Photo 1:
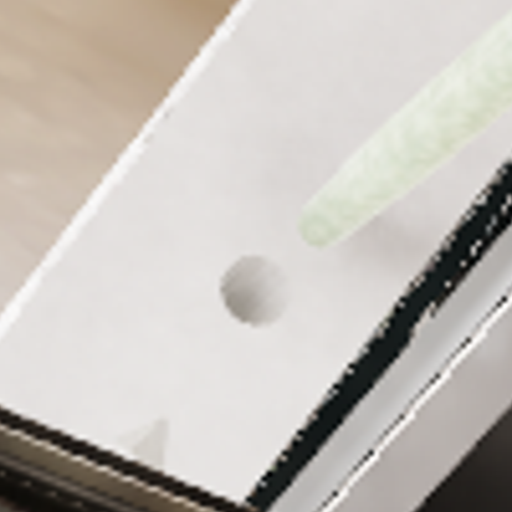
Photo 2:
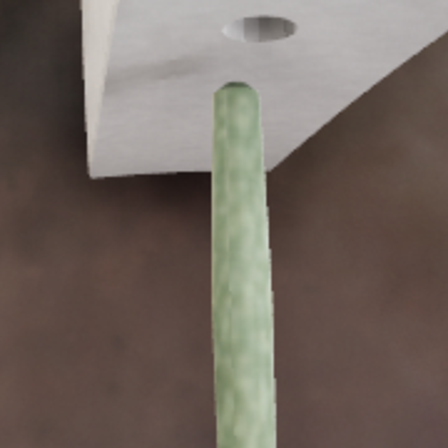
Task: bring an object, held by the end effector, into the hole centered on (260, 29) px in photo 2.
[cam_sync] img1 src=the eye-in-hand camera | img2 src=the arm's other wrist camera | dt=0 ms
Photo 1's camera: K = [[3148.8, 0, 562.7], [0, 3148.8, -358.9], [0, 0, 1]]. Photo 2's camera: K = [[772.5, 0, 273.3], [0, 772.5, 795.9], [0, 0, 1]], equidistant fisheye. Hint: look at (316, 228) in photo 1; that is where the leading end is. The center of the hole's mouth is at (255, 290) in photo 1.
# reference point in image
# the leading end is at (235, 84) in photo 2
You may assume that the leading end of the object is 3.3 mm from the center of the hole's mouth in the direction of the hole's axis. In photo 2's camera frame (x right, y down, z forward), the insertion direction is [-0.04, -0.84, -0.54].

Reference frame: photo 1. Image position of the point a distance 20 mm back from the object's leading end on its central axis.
(403, 152)
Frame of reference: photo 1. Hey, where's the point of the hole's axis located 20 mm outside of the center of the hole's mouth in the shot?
(334, 215)
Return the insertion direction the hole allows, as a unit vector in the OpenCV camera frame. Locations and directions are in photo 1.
[-0.38, 0.45, 0.81]
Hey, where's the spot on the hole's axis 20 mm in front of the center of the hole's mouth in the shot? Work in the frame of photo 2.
(271, 245)
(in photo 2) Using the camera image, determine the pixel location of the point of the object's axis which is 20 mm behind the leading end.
(241, 290)
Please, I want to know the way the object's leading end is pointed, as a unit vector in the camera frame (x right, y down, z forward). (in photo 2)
[-0.02, -0.84, -0.53]
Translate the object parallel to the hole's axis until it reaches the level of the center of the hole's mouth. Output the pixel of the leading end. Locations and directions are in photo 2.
(234, 54)
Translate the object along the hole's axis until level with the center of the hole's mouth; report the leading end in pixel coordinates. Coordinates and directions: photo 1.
(304, 240)
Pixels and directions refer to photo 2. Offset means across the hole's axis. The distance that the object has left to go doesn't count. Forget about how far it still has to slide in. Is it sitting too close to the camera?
No
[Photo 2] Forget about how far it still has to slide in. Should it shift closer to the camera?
Yes
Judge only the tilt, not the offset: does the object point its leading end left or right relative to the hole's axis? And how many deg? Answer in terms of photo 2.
1 degree right
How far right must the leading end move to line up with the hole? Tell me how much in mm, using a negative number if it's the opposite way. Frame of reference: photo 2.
2
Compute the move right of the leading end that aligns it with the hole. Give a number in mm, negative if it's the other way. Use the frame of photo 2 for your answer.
2
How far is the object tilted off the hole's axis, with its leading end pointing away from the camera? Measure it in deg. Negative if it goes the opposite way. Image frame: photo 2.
0
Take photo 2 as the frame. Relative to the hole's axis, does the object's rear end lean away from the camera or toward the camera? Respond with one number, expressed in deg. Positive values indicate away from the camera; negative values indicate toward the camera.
0
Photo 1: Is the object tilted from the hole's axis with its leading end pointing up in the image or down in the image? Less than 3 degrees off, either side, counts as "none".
none
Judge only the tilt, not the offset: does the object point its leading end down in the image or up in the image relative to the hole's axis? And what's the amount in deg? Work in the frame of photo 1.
1 degree up
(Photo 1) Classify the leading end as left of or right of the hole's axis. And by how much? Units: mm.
4 mm right
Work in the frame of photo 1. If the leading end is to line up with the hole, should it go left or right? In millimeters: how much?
4 mm left
